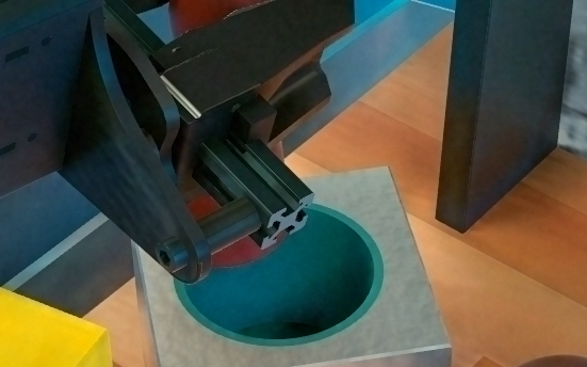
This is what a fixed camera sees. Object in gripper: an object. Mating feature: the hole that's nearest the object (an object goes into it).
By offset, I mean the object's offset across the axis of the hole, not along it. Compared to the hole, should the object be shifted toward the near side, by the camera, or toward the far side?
Toward the near side, 8.8 mm.
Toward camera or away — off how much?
8.8 mm away from the camera.
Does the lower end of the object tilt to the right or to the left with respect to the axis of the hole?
Left
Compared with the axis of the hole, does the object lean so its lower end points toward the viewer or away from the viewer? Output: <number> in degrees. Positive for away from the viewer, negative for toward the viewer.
3
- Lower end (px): (205, 206)
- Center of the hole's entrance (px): (278, 269)
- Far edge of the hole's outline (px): (274, 205)
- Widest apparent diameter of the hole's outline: 192 px
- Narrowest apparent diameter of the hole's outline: 133 px
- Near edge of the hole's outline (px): (282, 339)
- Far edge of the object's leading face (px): (204, 146)
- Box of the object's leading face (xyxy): [118, 146, 290, 270]
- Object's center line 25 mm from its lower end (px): (222, 123)
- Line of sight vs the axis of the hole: 46 degrees
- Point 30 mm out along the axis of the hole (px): (275, 168)
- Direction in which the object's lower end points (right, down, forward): [-0.17, 0.69, 0.71]
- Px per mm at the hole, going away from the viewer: 3.1
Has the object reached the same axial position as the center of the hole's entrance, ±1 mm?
No
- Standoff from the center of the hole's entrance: 12.2 mm
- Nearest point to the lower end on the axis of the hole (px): (277, 229)
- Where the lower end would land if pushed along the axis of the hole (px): (207, 246)
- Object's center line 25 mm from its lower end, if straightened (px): (199, 119)
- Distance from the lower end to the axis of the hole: 18.0 mm
